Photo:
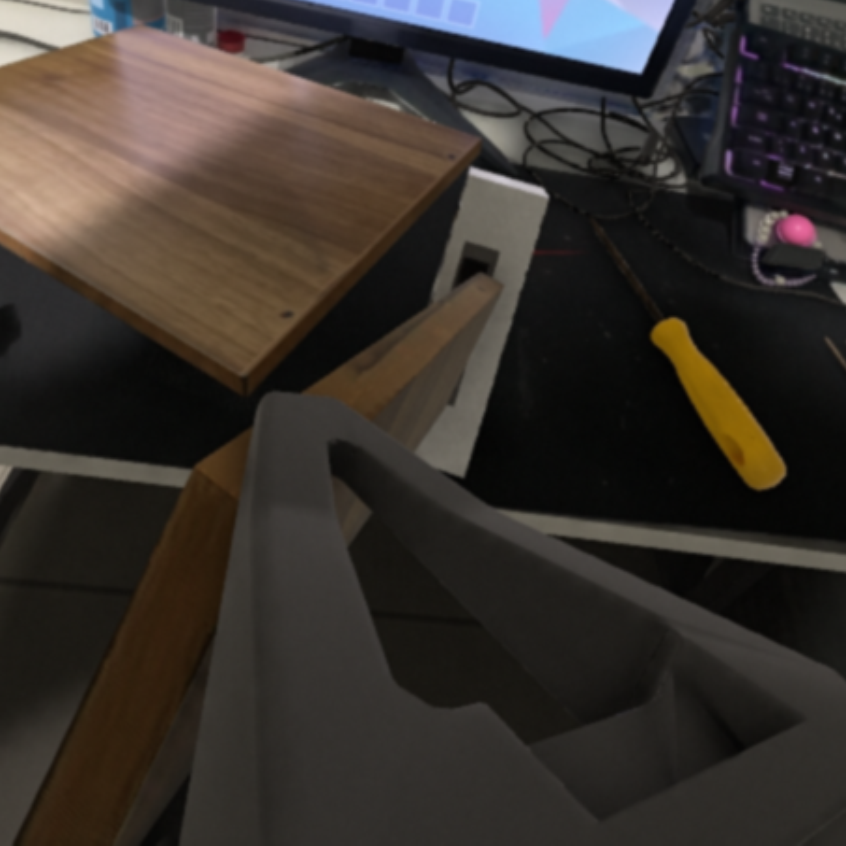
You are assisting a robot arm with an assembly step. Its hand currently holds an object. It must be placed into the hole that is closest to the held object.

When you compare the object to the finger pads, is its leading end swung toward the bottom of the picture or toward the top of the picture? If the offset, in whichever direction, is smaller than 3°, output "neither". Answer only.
neither
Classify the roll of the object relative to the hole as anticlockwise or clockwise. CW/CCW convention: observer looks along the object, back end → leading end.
clockwise
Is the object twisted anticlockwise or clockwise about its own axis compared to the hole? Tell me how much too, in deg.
clockwise, 9.3°
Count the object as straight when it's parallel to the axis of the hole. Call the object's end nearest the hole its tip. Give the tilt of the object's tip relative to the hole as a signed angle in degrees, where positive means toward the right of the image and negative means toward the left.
+10.9°
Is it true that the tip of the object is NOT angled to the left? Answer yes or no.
yes
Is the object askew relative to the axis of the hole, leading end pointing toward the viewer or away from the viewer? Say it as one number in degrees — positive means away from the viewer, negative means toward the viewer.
8.7
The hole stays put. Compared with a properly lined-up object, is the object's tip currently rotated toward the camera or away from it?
The tip is rotated 8.7° away from the camera.
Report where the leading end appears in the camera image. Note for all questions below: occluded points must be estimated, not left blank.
(461, 340)
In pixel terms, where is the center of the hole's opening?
(459, 324)
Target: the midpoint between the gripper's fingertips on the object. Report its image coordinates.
(224, 574)
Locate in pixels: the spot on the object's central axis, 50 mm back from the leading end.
(433, 371)
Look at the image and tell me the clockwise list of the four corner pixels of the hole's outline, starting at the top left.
(464, 256), (492, 265), (454, 392), (426, 382)
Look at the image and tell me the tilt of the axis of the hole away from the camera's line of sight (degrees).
22.1°
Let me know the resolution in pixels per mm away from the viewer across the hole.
2.0
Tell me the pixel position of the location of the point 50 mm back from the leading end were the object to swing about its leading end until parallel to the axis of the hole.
(456, 395)
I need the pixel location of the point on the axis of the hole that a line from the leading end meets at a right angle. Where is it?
(457, 337)
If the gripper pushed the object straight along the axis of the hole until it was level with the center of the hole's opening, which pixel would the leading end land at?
(463, 328)
